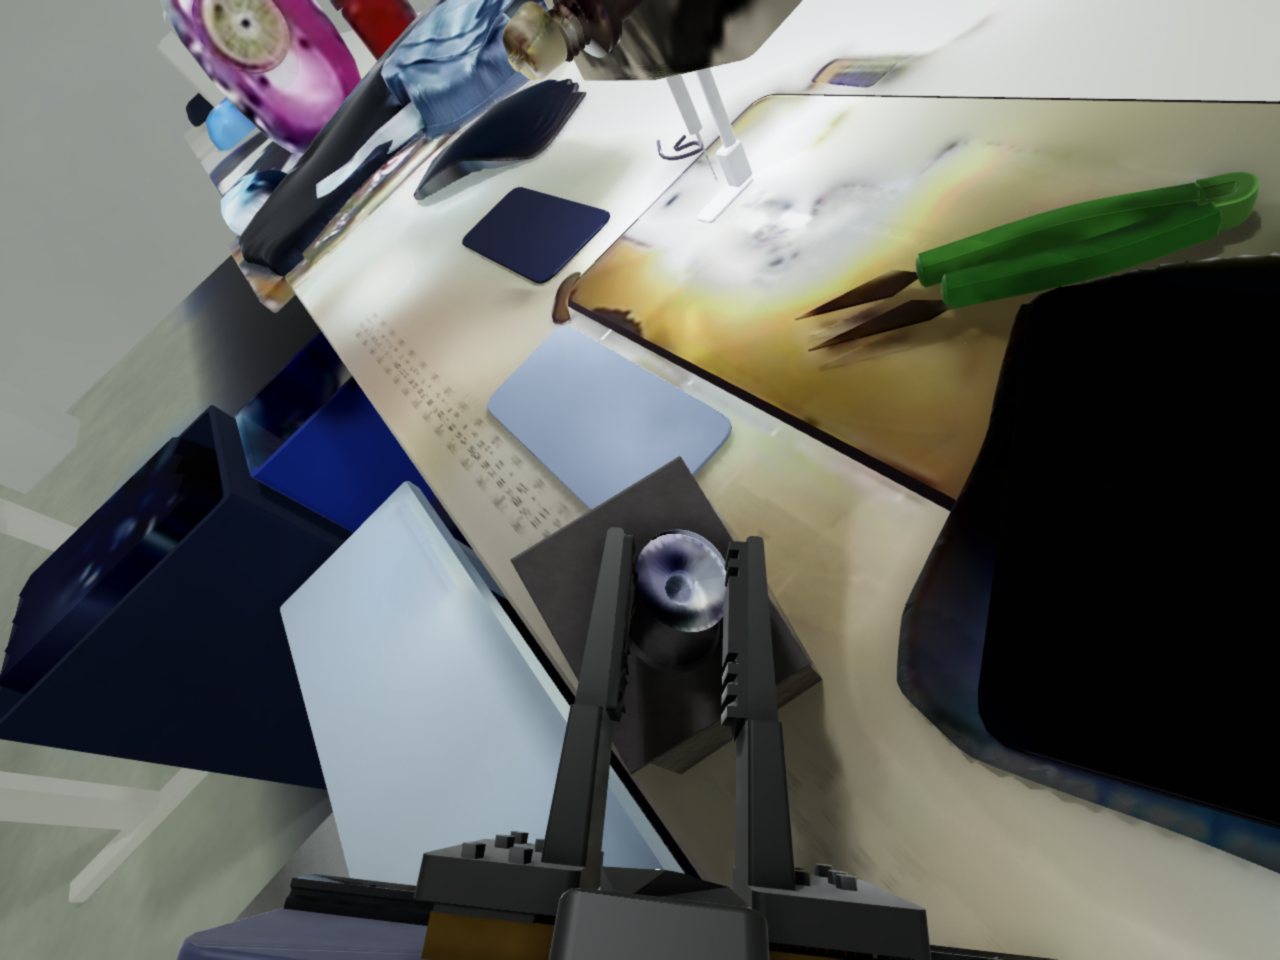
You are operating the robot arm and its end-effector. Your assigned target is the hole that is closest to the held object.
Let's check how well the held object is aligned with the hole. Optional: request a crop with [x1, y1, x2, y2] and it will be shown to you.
[530, 440, 850, 760]
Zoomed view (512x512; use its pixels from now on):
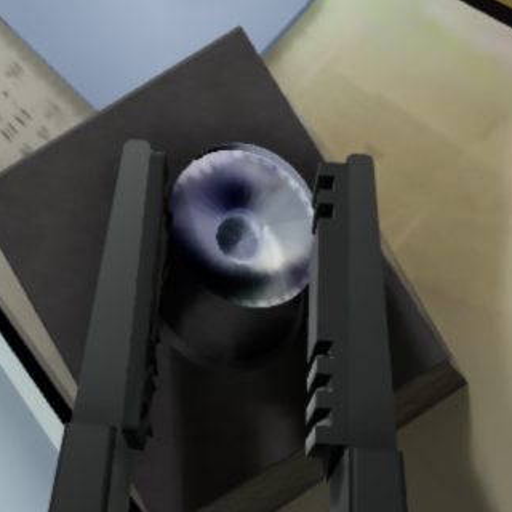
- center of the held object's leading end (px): x=248, y=217
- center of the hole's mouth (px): x=220, y=282
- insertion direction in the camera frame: [0.08, 0.12, 0.99]
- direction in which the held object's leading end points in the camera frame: [0.10, -0.12, 0.99]
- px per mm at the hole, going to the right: 6.2
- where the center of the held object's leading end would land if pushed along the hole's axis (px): x=248, y=215
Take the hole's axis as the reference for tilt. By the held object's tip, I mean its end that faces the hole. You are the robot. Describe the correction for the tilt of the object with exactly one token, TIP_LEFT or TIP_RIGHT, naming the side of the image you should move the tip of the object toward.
TIP_LEFT
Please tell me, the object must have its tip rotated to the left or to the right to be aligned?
To the left.
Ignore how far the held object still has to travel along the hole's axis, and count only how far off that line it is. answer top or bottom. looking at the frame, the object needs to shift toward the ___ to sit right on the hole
bottom
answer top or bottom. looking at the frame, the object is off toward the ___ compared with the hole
top
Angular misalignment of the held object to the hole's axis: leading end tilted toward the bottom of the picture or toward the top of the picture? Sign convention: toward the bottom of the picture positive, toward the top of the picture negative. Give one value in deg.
-14.0
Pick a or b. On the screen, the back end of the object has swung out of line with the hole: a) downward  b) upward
a
